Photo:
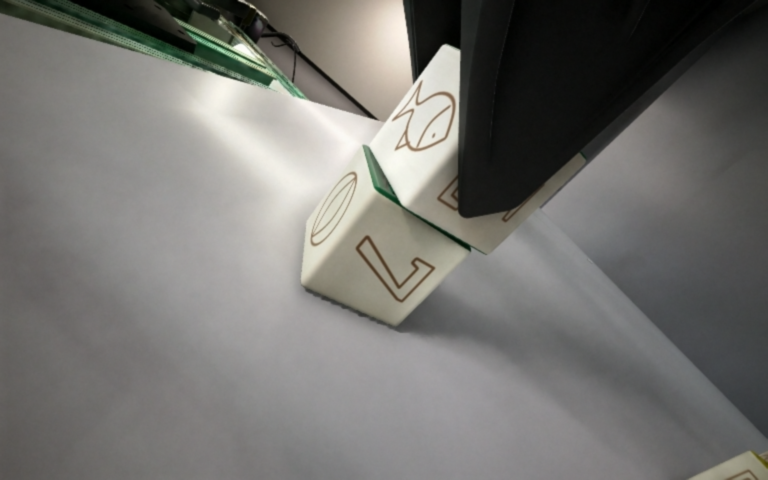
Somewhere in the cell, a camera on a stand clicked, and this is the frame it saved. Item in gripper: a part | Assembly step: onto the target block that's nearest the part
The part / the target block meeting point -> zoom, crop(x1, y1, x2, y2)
crop(290, 110, 540, 360)
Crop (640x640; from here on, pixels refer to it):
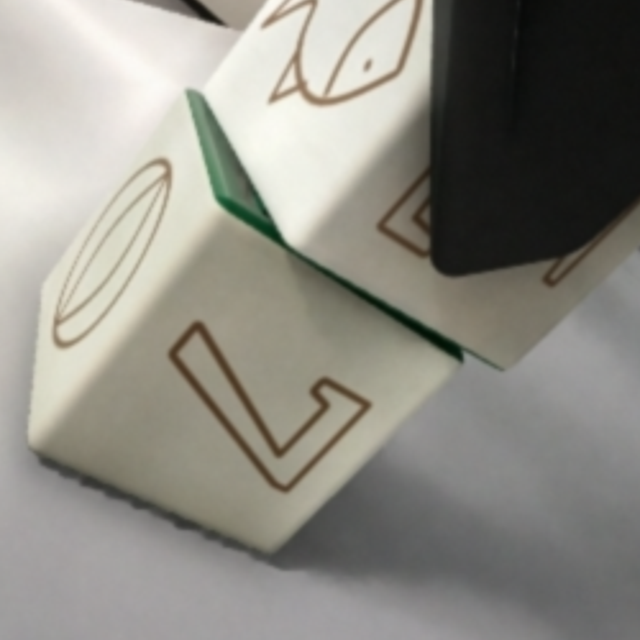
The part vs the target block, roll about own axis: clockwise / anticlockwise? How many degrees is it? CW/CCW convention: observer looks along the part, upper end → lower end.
9° anticlockwise
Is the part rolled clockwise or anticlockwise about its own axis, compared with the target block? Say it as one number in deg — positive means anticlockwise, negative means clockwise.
9
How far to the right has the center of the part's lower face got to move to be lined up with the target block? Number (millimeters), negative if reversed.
-3
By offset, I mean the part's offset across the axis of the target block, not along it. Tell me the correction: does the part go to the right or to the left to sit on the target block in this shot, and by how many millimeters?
To the left, 3 millimeters
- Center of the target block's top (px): [320, 211]
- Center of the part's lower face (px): [346, 231]
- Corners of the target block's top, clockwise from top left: [185, 78], [385, 221], [475, 365], [219, 197]
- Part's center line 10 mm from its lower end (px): [414, 152]
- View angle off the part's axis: 78°
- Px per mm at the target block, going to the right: 10.1
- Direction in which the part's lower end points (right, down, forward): [-0.61, 0.71, 0.37]
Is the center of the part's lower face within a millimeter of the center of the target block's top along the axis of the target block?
Yes
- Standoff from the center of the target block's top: 0 mm
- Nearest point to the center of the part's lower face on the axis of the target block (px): [321, 210]
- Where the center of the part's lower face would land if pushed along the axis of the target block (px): [344, 233]
